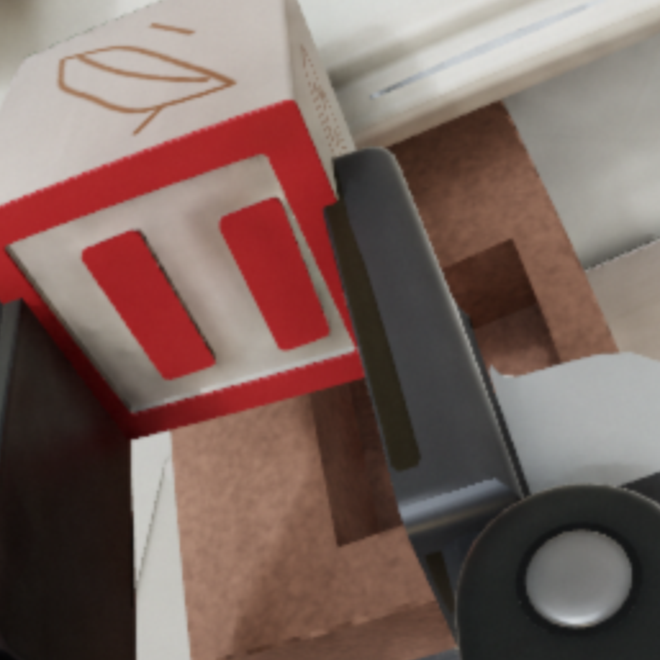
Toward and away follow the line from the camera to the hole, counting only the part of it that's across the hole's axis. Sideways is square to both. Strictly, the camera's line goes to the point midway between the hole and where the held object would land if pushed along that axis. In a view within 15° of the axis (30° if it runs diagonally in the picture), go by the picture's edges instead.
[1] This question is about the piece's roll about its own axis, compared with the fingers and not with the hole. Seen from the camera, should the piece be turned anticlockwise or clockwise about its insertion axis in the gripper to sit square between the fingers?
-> Anticlockwise
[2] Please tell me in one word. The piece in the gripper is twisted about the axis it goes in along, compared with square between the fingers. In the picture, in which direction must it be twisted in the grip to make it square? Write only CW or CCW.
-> CCW
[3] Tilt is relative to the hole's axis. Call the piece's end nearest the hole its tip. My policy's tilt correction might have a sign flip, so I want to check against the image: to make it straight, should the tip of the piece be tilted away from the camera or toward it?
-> The tip should be tilted away from the camera.
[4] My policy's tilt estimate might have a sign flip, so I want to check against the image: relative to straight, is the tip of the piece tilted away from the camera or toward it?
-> The tip is tilted toward the camera.
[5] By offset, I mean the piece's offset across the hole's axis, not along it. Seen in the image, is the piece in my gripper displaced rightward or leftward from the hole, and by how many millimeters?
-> Leftward, 8.7 mm
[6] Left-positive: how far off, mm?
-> 8.7 mm
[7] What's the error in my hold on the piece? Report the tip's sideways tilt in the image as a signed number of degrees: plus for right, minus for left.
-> -13°
